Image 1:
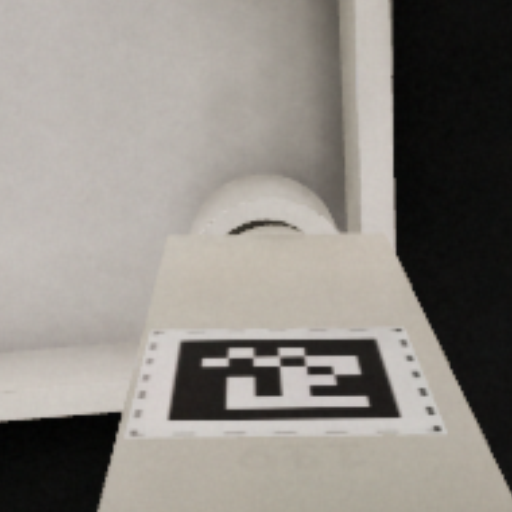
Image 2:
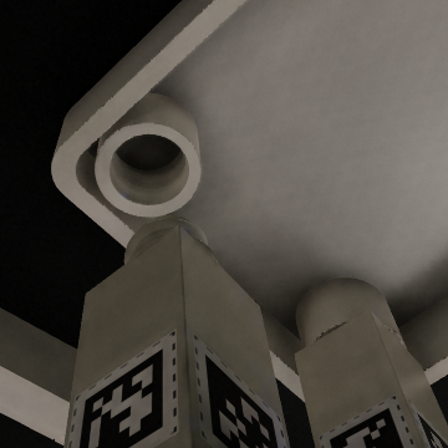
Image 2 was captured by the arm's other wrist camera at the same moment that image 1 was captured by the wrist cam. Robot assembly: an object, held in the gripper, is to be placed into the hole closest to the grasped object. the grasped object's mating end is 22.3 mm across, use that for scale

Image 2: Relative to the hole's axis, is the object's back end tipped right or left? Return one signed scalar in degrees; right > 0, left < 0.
1
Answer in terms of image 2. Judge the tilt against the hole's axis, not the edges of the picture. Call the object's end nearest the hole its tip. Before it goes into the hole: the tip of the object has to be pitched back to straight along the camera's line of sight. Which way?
Toward the lens
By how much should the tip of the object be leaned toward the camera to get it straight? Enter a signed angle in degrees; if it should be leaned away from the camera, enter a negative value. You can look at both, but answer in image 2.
2°
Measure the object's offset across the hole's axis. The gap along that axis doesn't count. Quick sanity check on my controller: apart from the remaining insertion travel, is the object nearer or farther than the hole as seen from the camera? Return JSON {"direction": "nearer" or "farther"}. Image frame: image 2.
{"direction": "farther"}
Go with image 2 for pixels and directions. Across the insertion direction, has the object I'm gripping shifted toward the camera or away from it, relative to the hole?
It has shifted away from the camera.
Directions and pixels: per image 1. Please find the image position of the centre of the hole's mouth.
(266, 281)
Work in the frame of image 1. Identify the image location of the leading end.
(271, 284)
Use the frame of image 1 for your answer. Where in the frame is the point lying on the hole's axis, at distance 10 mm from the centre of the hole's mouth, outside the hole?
(268, 296)
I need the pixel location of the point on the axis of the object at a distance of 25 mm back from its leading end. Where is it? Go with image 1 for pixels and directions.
(276, 335)
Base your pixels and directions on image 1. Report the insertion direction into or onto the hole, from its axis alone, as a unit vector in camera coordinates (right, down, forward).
[-0.03, -0.40, 0.92]
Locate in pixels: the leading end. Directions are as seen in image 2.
(170, 245)
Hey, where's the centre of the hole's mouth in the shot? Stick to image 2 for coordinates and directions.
(148, 170)
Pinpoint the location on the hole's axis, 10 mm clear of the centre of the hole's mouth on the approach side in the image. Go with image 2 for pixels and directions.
(148, 186)
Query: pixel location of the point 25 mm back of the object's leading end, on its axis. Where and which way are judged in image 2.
(172, 298)
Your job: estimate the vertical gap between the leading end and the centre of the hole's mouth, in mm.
32.7
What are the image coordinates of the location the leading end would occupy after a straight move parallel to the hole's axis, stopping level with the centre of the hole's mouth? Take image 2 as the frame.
(169, 189)
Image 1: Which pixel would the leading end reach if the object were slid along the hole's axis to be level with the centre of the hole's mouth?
(263, 236)
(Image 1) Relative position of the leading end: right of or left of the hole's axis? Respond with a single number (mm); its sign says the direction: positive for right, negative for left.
-0.7
